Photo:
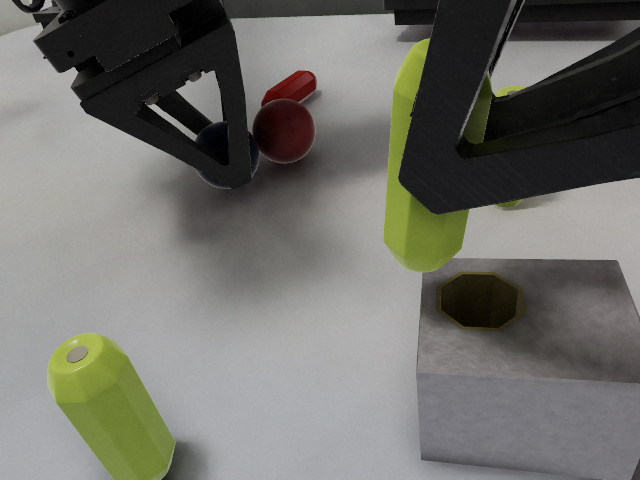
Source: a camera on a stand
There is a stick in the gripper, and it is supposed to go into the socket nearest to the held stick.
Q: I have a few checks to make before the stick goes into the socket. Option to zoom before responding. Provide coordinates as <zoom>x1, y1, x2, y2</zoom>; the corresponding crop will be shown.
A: <zoom>240, 90, 580, 430</zoom>
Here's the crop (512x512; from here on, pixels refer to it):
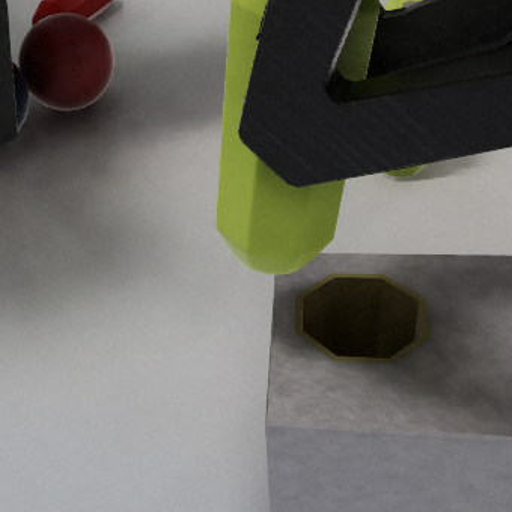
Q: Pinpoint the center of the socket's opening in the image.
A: (360, 315)
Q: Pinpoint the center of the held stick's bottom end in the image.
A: (270, 249)
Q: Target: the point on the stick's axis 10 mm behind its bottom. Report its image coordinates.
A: (276, 202)
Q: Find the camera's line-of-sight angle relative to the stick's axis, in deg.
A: 49
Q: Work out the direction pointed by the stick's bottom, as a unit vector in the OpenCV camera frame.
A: [0.03, 0.77, 0.64]
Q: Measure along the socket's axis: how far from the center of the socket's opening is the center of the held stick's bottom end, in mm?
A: 15.5 mm
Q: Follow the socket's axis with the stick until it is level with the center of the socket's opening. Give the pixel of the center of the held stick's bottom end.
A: (273, 316)
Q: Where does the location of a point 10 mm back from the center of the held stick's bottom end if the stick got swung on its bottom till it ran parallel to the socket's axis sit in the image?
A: (268, 201)
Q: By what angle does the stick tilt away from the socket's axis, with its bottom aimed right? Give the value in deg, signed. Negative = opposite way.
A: -7
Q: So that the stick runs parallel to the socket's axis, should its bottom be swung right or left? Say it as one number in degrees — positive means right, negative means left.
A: 7
